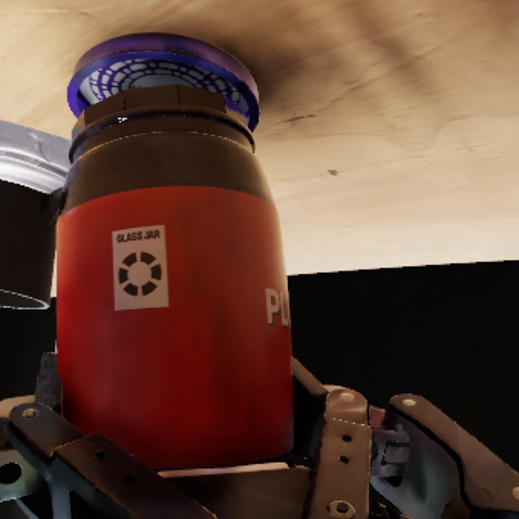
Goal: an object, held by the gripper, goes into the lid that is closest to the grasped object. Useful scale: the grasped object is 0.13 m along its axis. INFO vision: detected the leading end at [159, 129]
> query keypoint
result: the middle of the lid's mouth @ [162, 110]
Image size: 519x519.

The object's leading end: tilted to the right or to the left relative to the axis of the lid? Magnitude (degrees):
left, 10°
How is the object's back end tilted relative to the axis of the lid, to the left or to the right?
right
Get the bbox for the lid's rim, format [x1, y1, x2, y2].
[77, 58, 249, 149]
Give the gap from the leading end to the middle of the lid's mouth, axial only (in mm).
7.5 mm
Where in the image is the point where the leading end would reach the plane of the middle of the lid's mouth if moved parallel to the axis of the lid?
[161, 111]
